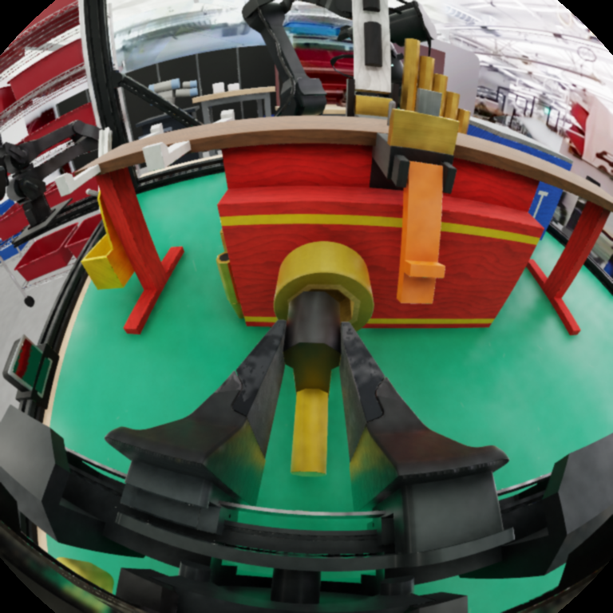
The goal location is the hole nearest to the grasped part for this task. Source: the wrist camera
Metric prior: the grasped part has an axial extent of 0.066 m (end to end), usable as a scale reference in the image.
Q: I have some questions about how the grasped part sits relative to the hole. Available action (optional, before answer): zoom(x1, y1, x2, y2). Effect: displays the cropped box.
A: zoom(220, 240, 490, 510)
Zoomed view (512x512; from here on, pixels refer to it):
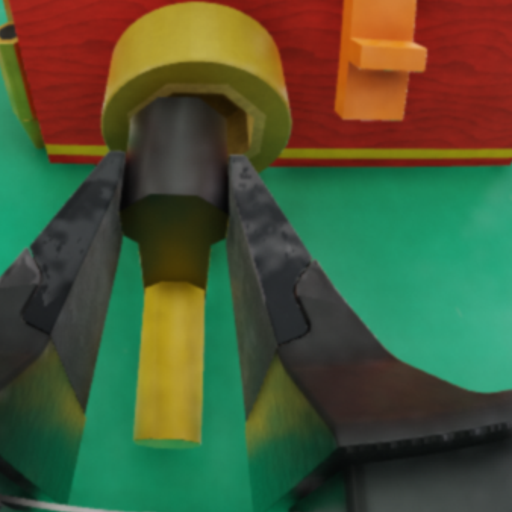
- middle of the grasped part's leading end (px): (178, 130)
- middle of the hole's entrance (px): (196, 133)
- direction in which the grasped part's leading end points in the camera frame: [0.05, -0.72, 0.69]
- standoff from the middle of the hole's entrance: 3 mm
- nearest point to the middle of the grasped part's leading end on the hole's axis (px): (196, 142)
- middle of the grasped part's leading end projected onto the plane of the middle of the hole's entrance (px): (179, 122)
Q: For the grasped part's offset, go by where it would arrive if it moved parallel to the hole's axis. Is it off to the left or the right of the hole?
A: left
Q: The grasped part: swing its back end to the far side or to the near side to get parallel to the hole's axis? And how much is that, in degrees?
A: 0°
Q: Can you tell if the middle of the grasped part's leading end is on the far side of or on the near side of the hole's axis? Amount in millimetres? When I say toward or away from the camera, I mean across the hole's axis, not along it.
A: near side, 4 mm
